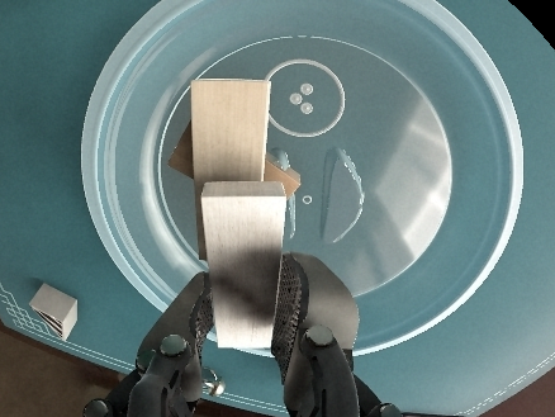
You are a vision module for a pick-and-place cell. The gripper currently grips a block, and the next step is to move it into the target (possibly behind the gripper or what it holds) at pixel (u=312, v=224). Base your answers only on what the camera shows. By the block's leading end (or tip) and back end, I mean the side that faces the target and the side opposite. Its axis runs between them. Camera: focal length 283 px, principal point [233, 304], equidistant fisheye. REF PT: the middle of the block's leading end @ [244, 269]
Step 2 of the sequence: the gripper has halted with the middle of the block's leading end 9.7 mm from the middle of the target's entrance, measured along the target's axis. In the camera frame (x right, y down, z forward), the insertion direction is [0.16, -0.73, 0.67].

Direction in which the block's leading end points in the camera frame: [0.03, -0.73, 0.68]
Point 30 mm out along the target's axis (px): [317, 266]
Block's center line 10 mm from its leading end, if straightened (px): [241, 283]
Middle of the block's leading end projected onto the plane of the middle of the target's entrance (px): [246, 257]

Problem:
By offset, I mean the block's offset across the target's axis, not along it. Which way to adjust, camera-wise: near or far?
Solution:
Near.

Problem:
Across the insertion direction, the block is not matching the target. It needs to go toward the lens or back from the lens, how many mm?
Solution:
Toward the lens, 22 mm.

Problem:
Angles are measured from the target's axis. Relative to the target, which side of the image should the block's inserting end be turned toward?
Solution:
Right
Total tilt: 7°
